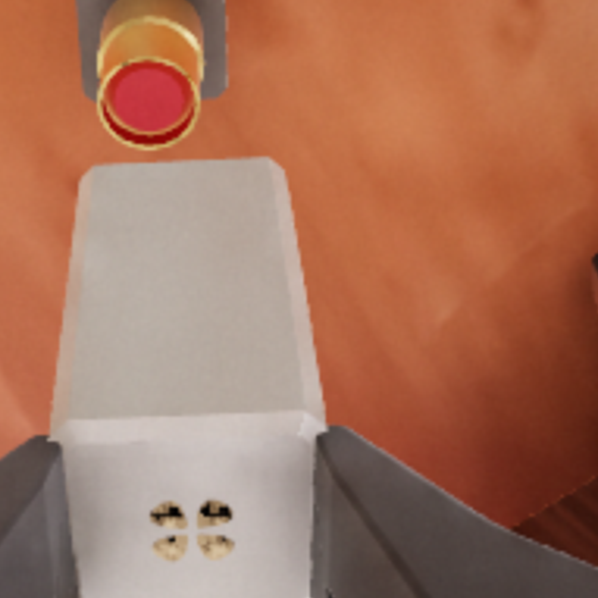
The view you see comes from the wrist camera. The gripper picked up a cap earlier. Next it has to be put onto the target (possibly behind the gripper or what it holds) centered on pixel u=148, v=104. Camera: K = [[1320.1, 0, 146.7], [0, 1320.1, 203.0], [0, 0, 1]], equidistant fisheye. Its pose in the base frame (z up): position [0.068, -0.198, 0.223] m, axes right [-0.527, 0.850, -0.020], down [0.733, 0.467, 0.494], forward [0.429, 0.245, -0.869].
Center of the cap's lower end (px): (186, 250)
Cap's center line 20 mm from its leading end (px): (188, 358)
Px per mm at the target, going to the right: 7.8
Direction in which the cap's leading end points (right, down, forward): [0.01, -0.48, 0.88]
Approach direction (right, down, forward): [0.02, -0.49, 0.87]
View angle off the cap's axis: 31°
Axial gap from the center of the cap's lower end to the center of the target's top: 32.3 mm
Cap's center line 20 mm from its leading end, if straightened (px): (187, 361)
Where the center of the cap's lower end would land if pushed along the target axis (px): (184, 118)
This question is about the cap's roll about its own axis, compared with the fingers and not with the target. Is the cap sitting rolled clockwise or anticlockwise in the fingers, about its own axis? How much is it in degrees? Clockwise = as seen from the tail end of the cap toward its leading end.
0°
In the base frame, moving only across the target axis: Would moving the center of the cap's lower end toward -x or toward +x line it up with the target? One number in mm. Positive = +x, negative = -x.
0.8
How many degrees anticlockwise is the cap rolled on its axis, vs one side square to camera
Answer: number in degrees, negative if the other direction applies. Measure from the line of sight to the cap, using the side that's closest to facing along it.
1
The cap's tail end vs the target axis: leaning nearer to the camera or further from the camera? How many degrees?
1° nearer
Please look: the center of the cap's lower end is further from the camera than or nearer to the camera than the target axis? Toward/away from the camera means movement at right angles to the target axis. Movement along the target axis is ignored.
Further
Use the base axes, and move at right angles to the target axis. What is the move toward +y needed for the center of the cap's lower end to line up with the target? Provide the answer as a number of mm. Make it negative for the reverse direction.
-5.0
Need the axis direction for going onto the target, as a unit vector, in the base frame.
[0.00, 0.00, -1.00]
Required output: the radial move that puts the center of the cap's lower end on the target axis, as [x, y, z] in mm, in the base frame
[0.8, -5.0, 0.0]
